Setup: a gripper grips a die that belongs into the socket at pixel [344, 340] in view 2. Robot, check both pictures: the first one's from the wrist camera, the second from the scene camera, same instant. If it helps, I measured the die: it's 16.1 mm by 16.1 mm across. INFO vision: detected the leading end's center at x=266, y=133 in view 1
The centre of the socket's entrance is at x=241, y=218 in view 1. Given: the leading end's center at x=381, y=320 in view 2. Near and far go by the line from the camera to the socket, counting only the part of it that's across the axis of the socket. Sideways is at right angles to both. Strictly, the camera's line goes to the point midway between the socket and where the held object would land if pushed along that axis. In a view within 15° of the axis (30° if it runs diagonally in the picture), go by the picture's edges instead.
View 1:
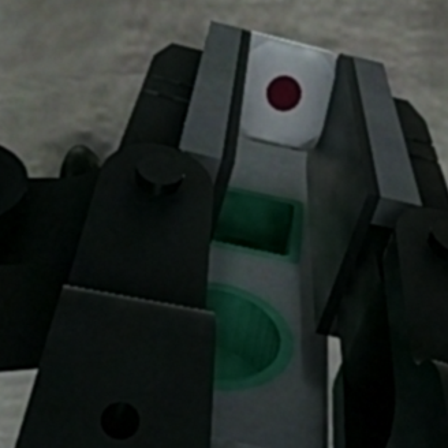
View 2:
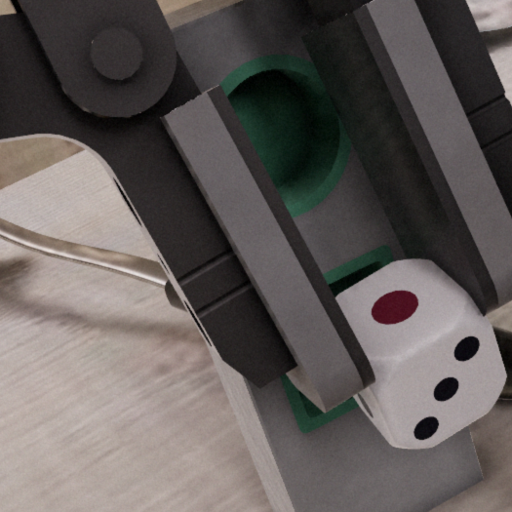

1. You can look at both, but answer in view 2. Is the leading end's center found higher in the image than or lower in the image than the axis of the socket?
higher
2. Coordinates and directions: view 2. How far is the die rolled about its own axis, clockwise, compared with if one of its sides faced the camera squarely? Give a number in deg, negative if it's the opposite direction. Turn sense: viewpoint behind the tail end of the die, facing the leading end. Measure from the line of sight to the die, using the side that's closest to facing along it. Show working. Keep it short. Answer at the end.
Across its leading end, its midline runs from x=329, y=352 to x=433, y=289
Square to the camera, that would run from x=336, y=362 to x=427, y=278
So it's rolled about 16° clockwise
Answer: 16
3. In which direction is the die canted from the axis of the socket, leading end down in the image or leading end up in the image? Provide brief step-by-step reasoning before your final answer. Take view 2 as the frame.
Leading end at x=381, y=320
10 mm back along its center line: x=420, y=361
If it were straight, that would be at x=420, y=344
The difference has a component of 14.7 px down in the image
At about 8.26 px/mm, that's 14.7 / 8.26 = 1.8 mm
Its tail end leans asin(1.8 / 10) = 10° that way, so its leading end points up in the image
Answer: up
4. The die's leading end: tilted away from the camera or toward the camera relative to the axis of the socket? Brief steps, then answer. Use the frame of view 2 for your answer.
If it were straight, the die would be seen about 33° from end-on
It's seen about 43° from end-on
Its tail end leans 43 - 33 = 10° away from the camera, so its leading end points toward the camera
Answer: toward
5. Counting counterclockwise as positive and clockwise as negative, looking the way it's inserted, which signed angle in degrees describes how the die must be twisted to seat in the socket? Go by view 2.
-8°
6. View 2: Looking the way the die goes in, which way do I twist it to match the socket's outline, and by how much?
Clockwise, 8°
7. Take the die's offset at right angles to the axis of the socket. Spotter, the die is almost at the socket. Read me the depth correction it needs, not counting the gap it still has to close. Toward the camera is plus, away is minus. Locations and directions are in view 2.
-10.7 mm
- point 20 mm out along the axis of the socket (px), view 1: x=260, y=118
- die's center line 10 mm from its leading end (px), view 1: x=280, y=75
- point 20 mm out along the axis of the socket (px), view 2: x=408, y=384
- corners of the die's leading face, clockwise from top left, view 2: x=309, y=308, x=417, y=243, x=447, y=332, x=347, y=393
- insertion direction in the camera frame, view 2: [-0.38, -0.28, 0.88]
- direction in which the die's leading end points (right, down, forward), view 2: [-0.39, -0.49, 0.78]
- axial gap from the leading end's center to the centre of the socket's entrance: 22.0 mm
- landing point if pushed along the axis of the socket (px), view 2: x=312, y=278
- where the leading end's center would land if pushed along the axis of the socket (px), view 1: x=243, y=253
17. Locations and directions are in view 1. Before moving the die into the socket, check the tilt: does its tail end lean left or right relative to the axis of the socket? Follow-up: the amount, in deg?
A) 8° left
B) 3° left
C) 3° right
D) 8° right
C
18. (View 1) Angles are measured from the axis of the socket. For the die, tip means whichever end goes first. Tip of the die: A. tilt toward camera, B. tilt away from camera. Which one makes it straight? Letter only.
B
